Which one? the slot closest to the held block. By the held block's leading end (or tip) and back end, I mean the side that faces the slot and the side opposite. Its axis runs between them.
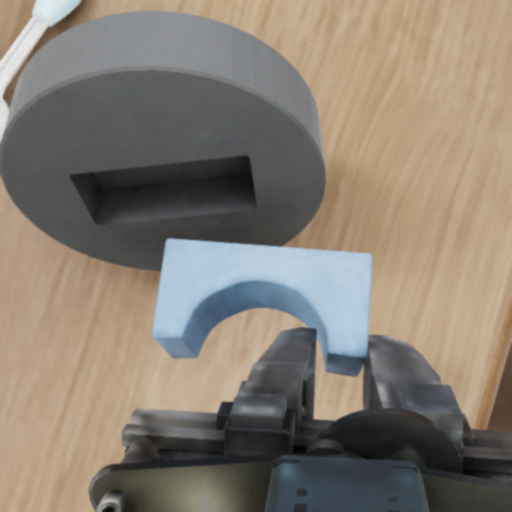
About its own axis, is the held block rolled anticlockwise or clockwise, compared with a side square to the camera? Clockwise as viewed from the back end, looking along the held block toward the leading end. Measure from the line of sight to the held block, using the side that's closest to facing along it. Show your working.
Across its leading end, its midline runs from (173, 254) to (370, 270)
Square to the camera, that would run from (170, 249) to (368, 275)
So it's rolled about 8° anticlockwise
Final answer: Anticlockwise

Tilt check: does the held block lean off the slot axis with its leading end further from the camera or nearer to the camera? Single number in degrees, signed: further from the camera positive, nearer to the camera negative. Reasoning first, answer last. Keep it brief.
If it were straight, the held block would be seen about 59° from end-on
It's seen about 70° from end-on
Its back end leans 70 - 59 = 11° further from the camera, so its leading end points nearer to the camera
Final answer: -11

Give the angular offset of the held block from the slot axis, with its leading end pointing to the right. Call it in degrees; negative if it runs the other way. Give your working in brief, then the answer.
Leading end at (269, 262)
30 mm back along its center line: (257, 355)
If it were straight, that would be at (272, 350)
The difference has a component of 14.1 px to the left
At about 3.37 px/mm, that's 14.1 / 3.37 = 4.2 mm
Its back end leans asin(4.2 / 30) = 8° that way, so its leading end points to the right
Final answer: +8

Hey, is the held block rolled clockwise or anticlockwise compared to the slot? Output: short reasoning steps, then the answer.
Across its leading end, its midline runs from (173, 254) to (370, 270)
Matched to the slot, that would run from (174, 255) to (370, 269)
So it's rolled about 2° clockwise
Final answer: Clockwise

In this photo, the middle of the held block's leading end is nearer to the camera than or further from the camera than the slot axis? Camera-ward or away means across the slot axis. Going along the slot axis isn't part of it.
Nearer

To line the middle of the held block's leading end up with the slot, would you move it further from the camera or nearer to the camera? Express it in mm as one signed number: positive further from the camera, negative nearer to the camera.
+14.3
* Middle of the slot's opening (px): (167, 193)
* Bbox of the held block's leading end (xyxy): [161, 236, 373, 285]
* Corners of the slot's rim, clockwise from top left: (65, 175), (248, 155), (260, 209), (97, 225)
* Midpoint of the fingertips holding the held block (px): (340, 367)
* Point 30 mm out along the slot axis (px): (162, 262)
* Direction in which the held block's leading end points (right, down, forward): [0.13, -0.93, 0.36]

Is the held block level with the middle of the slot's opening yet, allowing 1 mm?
No
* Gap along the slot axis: 37.9 mm
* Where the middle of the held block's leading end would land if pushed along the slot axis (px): (265, 170)
